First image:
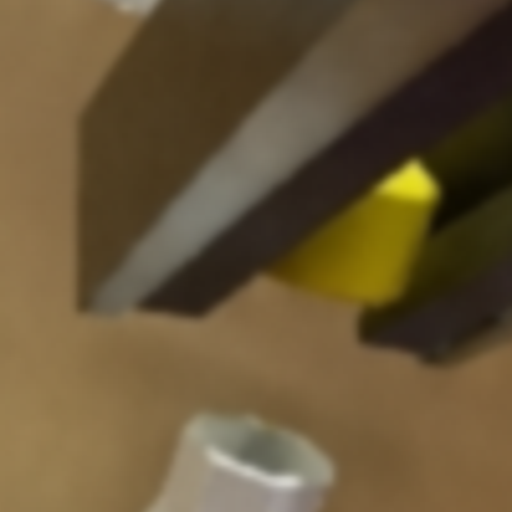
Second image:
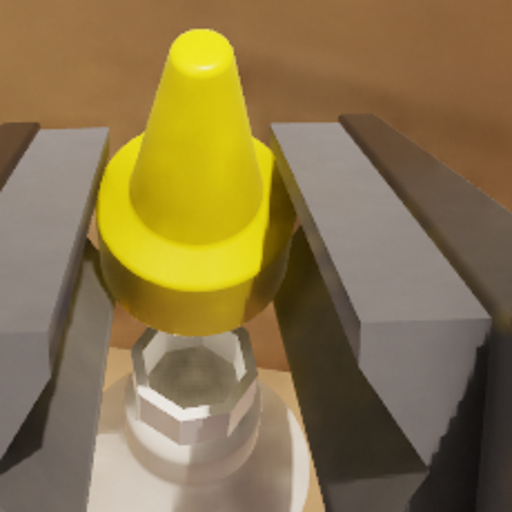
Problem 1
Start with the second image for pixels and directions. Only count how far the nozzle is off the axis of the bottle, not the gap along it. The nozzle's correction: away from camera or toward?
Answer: Toward the camera.
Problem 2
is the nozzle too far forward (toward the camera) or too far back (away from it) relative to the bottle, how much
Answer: too far back, 4.4 mm
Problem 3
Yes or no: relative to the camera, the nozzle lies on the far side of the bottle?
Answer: Yes
